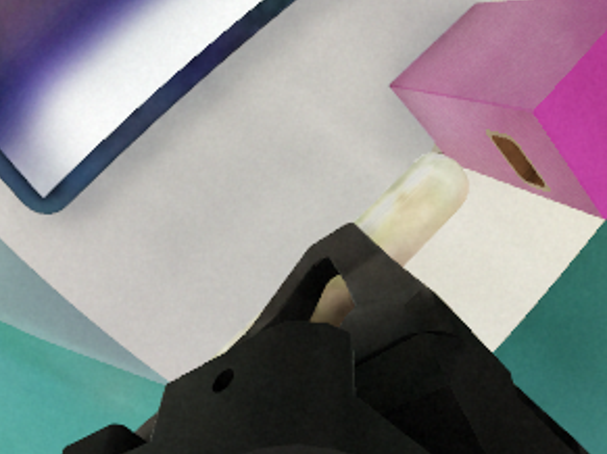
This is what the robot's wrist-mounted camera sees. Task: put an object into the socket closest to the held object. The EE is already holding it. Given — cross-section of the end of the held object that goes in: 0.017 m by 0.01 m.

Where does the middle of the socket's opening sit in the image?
(518, 161)
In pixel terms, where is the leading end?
(456, 166)
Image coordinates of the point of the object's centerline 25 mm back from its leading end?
(391, 231)
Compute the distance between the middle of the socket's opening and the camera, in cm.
16.5 cm
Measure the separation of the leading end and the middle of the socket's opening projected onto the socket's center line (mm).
13
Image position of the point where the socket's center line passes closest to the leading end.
(487, 195)
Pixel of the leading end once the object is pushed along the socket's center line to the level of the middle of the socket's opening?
(487, 132)
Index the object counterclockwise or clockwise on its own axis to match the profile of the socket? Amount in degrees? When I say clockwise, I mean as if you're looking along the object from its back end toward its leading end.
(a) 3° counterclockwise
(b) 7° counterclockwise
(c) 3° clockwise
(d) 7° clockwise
b
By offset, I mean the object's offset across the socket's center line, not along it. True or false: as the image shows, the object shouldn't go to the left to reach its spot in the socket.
True
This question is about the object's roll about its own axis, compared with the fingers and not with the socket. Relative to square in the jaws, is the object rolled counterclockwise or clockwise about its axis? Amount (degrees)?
7° clockwise
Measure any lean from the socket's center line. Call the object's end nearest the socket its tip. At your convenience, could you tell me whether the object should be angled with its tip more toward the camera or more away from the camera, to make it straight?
Toward
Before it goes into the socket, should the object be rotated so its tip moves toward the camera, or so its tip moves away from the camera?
It should be rotated so its tip moves toward the camera.
